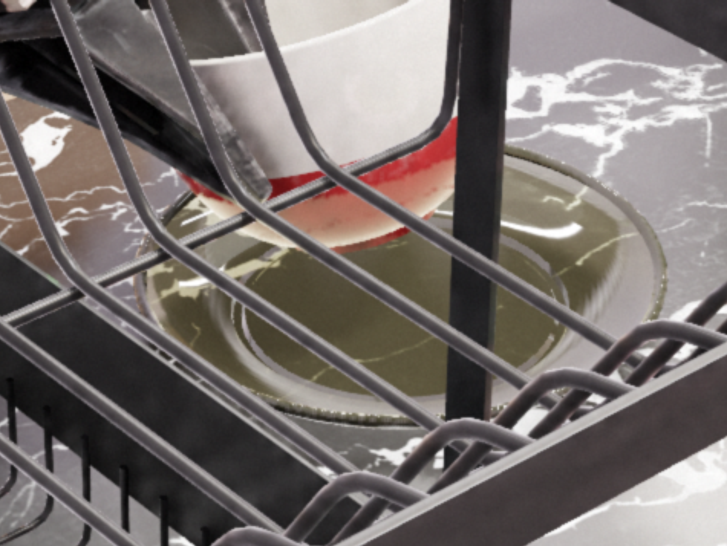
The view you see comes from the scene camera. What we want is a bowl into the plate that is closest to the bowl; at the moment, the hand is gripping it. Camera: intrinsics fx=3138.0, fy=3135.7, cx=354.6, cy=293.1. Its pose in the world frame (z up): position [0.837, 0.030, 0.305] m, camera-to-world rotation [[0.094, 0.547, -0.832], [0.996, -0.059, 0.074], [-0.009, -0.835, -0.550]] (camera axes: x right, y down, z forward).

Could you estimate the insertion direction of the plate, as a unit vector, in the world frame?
[0.00, 0.00, -1.00]
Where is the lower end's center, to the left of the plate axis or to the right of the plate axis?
left
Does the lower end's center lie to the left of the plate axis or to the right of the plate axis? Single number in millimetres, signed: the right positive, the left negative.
-10.5
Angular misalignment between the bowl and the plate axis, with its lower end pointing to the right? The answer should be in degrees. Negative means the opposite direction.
+15
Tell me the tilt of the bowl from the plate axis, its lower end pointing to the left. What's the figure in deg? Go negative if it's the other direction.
-15
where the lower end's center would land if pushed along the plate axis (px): (364, 265)
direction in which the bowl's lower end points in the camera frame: [0.26, 0.89, 0.38]
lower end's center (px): (364, 219)
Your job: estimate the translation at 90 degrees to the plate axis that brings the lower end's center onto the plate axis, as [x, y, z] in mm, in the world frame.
[0.7, 10.4, 0.0]
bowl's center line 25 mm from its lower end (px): (341, 141)
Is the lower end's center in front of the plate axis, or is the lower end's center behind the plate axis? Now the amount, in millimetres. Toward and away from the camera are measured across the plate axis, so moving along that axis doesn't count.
0.3 mm in front
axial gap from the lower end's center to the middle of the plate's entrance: 15.6 mm
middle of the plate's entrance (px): (400, 264)
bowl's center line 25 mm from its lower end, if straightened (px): (363, 145)
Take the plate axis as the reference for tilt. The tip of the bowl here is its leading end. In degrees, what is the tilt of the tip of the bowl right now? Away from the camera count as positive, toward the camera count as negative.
-10°
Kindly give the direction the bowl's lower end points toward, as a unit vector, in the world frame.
[0.19, 0.23, -0.95]
